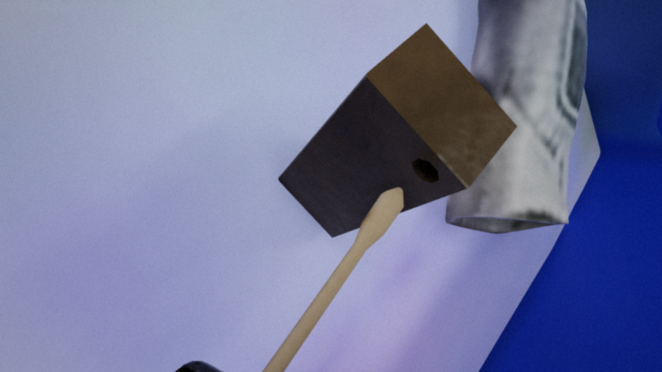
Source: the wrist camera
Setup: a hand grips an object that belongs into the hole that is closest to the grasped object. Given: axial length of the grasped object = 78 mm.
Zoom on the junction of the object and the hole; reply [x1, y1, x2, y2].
[260, 80, 480, 300]
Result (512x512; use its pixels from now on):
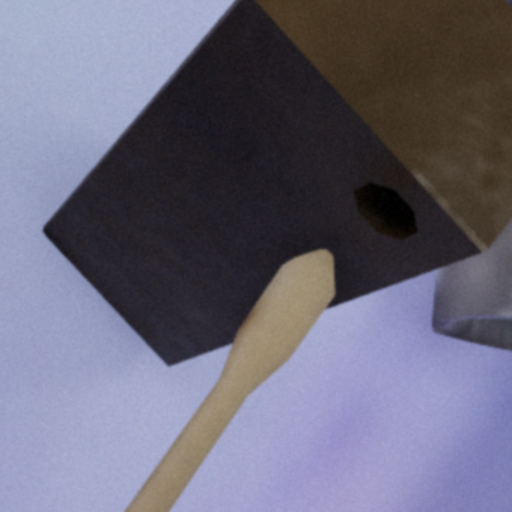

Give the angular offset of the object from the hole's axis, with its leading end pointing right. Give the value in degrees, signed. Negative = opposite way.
-6

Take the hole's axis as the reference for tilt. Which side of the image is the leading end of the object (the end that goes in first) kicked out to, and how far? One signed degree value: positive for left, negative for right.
6°

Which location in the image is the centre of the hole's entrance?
(385, 211)

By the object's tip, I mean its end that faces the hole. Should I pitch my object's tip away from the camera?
No.

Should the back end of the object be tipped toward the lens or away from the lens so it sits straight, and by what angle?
Away from the lens, 10°

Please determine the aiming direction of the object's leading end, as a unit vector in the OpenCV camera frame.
[0.53, -0.62, 0.58]

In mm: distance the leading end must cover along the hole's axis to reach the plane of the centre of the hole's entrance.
3 mm

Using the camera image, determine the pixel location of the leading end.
(324, 256)

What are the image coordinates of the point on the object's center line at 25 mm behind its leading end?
(165, 484)

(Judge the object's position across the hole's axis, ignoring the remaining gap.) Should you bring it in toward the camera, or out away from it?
In toward the camera

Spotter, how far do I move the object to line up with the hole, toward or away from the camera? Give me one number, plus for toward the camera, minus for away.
+6 mm

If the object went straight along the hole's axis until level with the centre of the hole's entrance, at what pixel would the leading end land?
(347, 231)

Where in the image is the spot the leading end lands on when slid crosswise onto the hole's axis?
(362, 237)

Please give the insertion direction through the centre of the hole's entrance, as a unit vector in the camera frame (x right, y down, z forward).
[0.65, -0.63, 0.42]
